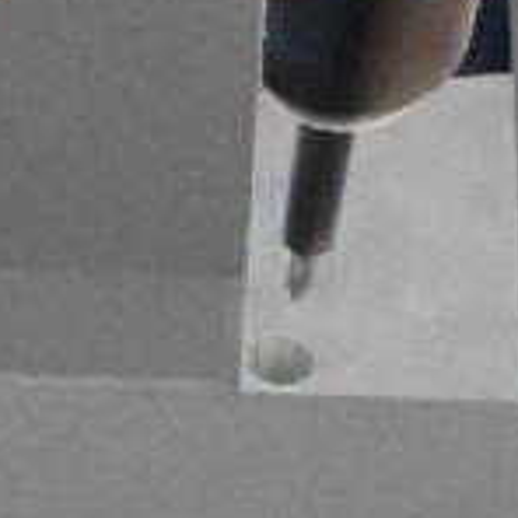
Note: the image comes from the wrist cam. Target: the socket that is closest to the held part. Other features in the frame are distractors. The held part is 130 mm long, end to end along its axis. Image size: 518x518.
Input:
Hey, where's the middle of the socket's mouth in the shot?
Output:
(280, 360)

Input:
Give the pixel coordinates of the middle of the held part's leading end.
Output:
(296, 300)

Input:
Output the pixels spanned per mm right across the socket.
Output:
11.3

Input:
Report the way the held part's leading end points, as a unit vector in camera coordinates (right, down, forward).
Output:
[-0.13, 0.72, 0.68]

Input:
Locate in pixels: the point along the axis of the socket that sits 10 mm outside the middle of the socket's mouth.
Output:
(295, 275)

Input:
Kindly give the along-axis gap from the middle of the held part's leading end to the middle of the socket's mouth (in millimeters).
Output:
9.0 mm

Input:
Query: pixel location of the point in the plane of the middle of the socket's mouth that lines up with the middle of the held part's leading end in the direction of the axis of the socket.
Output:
(282, 377)

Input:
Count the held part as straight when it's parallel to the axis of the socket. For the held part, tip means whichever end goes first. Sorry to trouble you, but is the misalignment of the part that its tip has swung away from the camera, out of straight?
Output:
Yes

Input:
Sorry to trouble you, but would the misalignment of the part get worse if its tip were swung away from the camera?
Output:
Yes

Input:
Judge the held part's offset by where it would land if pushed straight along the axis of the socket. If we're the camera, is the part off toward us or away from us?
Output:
toward us

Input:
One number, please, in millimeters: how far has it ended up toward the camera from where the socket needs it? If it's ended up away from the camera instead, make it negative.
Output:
+2.0 mm
